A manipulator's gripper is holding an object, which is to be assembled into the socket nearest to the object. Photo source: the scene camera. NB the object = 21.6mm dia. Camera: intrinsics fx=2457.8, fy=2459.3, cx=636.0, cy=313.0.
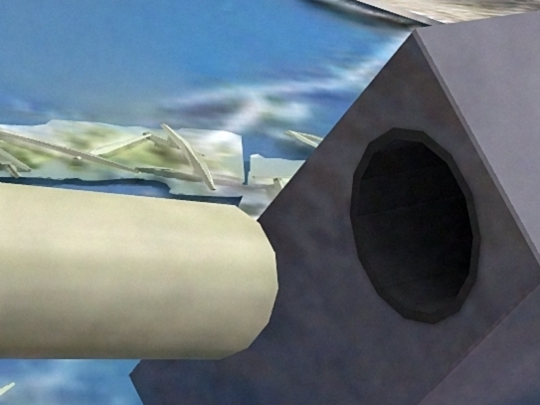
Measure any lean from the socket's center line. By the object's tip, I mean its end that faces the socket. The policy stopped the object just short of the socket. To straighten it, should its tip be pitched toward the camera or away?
Its tip should be pitched toward the camera.

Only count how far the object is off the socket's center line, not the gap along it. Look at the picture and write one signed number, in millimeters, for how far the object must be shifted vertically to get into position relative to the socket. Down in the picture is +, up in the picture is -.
-1.5 mm

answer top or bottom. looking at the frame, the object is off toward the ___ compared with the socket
bottom

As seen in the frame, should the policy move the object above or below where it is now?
Above

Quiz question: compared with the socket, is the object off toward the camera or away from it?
Away from it

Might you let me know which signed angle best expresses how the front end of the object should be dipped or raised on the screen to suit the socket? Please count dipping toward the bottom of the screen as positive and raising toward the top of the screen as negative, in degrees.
-9°

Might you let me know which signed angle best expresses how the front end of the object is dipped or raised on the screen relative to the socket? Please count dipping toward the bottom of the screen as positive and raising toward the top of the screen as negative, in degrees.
+9°
